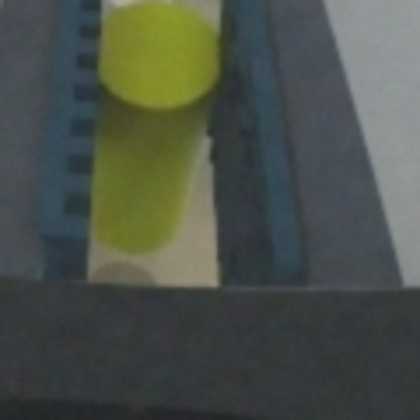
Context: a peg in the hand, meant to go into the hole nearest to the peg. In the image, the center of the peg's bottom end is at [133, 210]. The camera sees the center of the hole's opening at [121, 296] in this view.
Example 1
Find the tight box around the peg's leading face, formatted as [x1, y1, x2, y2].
[83, 166, 183, 256]
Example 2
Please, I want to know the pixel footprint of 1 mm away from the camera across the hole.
4.9
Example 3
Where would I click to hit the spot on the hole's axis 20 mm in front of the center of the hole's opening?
[127, 256]
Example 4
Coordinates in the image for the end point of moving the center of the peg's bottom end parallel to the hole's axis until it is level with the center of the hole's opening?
[118, 316]
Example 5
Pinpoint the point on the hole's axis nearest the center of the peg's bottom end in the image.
[137, 185]
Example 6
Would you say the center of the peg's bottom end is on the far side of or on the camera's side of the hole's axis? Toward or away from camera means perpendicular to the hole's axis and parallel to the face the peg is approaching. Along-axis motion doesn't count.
camera's side
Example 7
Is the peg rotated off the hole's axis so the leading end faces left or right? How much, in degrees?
0 degrees
